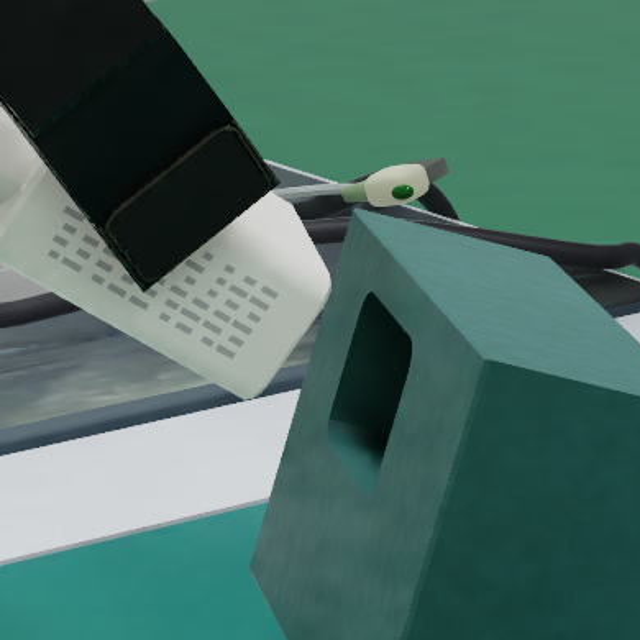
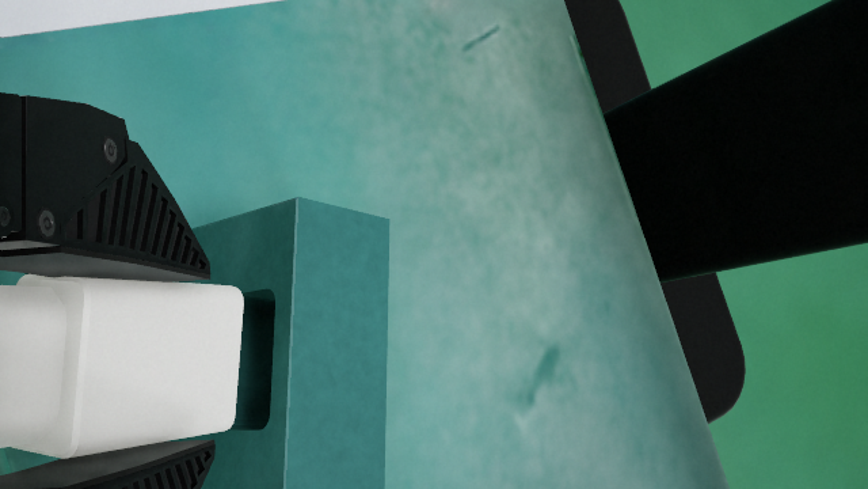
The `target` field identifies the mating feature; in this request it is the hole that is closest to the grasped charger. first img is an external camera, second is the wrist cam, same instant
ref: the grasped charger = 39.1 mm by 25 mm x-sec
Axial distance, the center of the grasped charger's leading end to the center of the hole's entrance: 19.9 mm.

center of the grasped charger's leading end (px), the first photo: [273, 302]
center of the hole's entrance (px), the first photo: [368, 391]
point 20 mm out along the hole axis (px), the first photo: [254, 364]
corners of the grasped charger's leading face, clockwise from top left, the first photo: [292, 198], [341, 287], [252, 412], [209, 316]
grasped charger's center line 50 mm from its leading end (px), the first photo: [18, 155]
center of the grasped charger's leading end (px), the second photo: [206, 355]
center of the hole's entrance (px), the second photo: [246, 359]
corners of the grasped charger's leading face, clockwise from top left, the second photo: [178, 282], [247, 286], [236, 432], [167, 421]
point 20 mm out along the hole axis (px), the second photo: [186, 355]
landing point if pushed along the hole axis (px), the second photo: [267, 359]
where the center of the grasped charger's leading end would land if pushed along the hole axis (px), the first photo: [387, 330]

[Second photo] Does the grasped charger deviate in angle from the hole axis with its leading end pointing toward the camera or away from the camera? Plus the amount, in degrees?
away, 17 degrees

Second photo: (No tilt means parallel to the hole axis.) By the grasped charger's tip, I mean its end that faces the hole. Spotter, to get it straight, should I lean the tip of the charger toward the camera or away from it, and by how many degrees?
Toward the camera, 17°

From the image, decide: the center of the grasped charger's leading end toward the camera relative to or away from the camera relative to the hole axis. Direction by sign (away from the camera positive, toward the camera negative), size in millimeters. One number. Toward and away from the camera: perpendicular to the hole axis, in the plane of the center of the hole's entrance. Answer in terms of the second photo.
-10.9

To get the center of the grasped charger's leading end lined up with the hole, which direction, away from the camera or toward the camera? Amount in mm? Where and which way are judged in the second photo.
away, 10.9 mm

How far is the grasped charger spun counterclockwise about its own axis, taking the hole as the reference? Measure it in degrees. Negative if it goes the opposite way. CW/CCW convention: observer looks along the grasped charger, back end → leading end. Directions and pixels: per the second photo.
-8

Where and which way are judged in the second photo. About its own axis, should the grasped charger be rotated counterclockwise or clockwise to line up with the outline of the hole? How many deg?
counterclockwise, 8 degrees

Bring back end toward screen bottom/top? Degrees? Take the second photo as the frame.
Toward screen top, 5°

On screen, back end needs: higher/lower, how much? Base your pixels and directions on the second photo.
Higher, 5°

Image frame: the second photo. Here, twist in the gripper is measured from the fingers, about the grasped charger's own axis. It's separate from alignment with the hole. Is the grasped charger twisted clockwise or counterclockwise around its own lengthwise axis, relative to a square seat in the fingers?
clockwise
